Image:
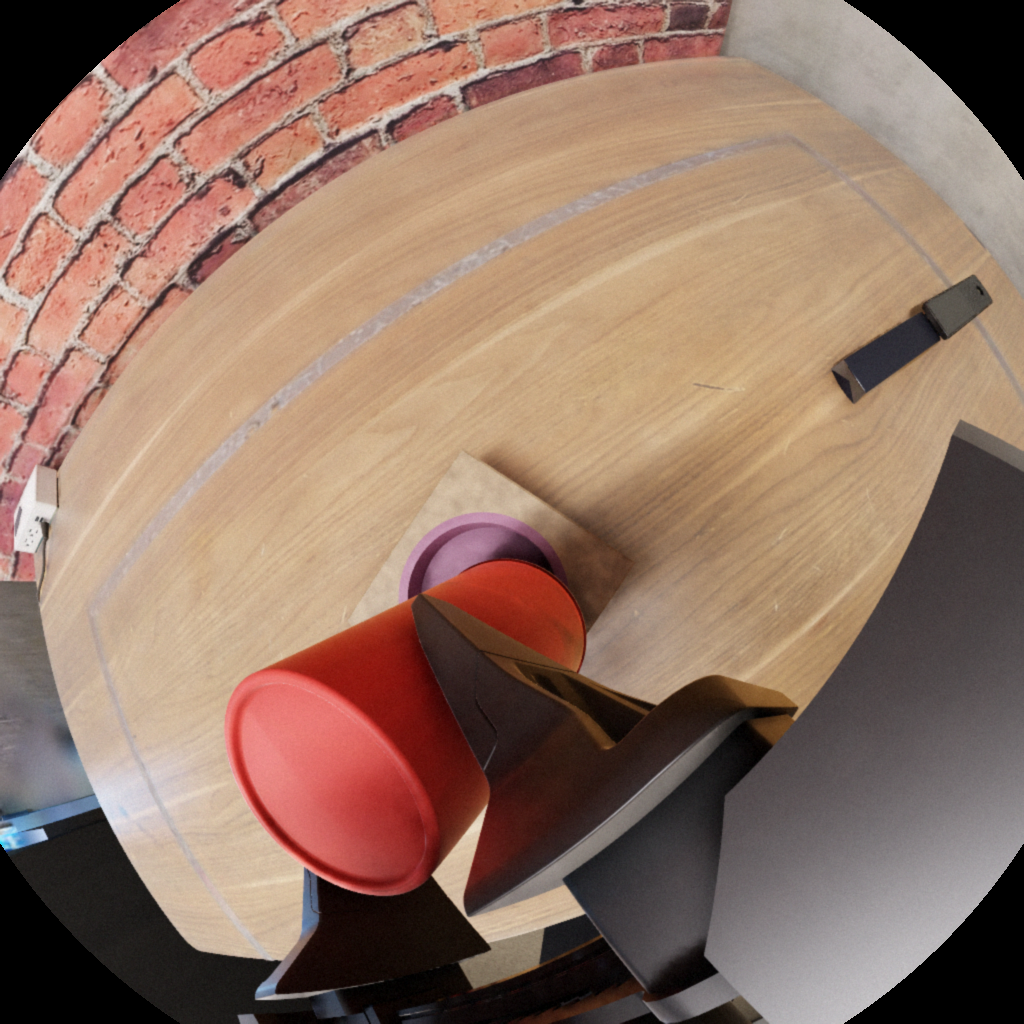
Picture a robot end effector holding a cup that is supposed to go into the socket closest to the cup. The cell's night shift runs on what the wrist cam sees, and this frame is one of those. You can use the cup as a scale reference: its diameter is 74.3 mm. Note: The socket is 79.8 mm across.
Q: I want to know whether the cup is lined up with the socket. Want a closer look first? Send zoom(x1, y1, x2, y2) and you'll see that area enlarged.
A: zoom(270, 430, 730, 890)
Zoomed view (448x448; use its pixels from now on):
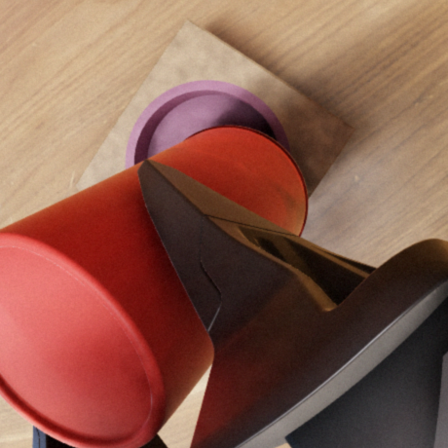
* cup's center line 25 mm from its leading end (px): [215, 215]
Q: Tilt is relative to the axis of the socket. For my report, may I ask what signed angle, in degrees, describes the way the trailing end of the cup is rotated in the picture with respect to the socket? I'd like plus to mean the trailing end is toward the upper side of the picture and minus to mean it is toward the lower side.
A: -6°
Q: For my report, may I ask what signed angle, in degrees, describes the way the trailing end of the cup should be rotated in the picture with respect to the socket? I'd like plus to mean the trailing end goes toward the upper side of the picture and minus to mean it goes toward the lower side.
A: +6°
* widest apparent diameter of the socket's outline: 150 px
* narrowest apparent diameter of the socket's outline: 146 px
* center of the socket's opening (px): [204, 165]
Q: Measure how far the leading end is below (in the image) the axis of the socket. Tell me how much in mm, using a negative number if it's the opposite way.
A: +16.7
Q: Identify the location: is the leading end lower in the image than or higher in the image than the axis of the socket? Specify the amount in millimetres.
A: 16.7 mm lower
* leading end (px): [230, 201]
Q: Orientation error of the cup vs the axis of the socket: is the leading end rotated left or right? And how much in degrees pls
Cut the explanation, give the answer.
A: 6 deg right
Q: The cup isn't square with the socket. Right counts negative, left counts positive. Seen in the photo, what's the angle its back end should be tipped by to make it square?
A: -6°
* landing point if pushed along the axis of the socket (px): [235, 197]
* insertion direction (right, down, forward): [0.15, 0.16, 0.98]
